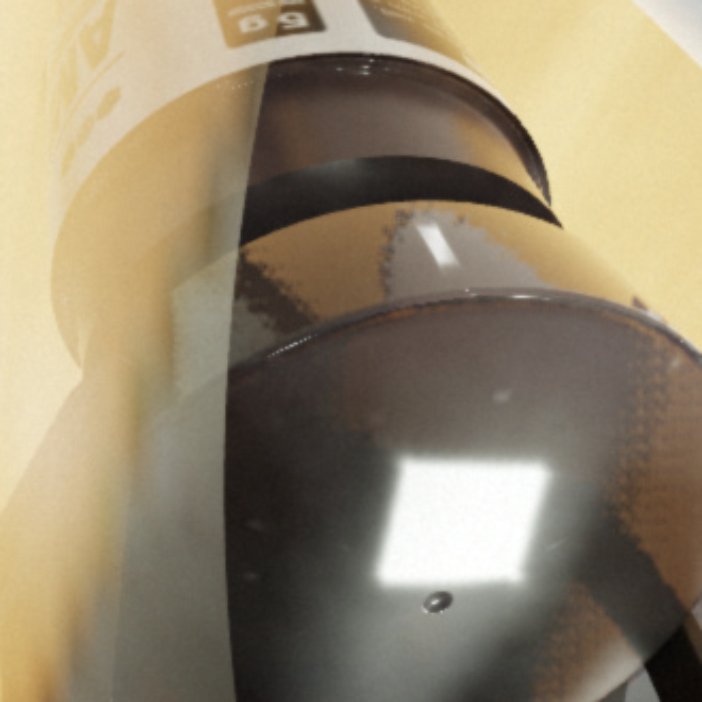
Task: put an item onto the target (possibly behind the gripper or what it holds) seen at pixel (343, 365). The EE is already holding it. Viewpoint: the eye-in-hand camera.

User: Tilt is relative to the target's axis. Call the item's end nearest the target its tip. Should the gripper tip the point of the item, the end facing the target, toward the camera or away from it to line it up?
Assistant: Toward the camera
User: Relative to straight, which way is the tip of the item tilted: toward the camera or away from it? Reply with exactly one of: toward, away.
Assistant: away
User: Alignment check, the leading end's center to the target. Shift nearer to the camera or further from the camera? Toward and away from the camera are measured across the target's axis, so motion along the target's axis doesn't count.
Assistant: Nearer
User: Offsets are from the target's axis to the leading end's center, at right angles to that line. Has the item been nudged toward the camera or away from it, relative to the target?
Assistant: Away from it
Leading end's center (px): [388, 483]
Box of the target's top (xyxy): [82, 155, 576, 511]
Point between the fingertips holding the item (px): [407, 492]
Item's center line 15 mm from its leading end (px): [416, 553]
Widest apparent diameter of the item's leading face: 616 px
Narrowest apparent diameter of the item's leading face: 455 px
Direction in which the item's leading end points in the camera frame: [-0.29, -0.33, 0.90]
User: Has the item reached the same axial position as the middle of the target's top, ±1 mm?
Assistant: No
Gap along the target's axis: 23 mm
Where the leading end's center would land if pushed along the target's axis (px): [345, 369]
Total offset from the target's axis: 1 mm
